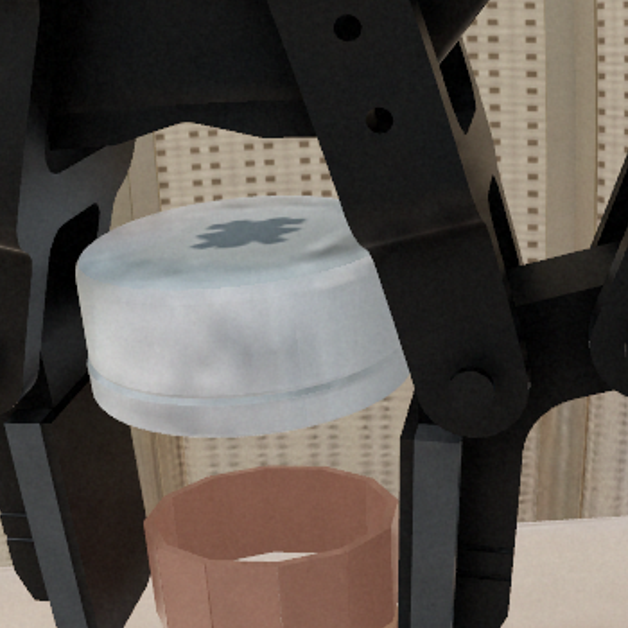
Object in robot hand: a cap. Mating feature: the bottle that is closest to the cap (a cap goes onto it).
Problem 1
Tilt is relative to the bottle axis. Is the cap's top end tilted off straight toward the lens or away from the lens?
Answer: Toward the lens, 7.9 degrees.
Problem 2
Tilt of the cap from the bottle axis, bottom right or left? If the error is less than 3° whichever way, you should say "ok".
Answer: ok
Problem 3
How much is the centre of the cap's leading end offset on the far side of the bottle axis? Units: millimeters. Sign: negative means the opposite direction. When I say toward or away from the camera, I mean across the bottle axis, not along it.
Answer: -3
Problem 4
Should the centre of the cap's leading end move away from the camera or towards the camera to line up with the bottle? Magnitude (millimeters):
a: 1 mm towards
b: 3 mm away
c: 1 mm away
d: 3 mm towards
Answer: b
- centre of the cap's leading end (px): (252, 364)
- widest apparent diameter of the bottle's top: 253 px
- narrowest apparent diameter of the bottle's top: 101 px
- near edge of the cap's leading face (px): (258, 437)
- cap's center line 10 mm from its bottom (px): (244, 290)
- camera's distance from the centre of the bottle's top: 14.0 cm
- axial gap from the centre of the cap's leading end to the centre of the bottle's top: 21 mm
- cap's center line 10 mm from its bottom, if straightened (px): (247, 287)
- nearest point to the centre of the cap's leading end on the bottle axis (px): (259, 357)
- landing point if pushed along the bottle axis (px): (264, 518)
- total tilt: 8.1°
